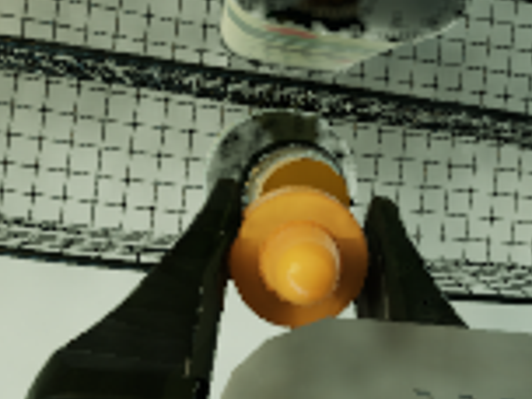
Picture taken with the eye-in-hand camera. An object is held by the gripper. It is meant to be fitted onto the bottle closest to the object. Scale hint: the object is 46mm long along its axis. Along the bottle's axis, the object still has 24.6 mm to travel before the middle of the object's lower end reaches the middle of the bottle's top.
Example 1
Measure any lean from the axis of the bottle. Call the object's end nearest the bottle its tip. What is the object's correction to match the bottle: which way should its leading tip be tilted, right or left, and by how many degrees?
Left, 3 degrees

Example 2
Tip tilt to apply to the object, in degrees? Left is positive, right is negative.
+3°

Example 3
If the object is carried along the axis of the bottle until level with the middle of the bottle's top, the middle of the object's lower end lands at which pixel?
[286, 236]

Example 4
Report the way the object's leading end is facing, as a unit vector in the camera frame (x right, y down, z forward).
[-0.20, 0.05, 0.98]

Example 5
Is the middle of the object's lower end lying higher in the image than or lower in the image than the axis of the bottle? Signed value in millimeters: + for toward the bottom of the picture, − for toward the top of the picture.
8.5

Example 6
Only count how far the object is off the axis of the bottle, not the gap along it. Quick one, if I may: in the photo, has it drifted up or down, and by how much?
Down, 8.5 mm

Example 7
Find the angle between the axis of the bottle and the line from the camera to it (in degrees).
10°

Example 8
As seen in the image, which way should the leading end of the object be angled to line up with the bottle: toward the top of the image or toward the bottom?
top

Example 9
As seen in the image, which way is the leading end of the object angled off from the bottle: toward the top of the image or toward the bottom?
bottom

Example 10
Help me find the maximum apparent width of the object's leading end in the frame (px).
134 px

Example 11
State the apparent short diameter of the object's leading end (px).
129 px

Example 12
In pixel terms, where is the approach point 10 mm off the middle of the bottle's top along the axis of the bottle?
[309, 208]

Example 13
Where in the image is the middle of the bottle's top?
[304, 204]

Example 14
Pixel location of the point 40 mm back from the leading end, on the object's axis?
[308, 273]

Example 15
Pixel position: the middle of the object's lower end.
[296, 251]

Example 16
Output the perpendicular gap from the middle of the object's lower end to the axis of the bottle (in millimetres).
10.0 mm

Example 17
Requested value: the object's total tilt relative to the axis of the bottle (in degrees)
5°
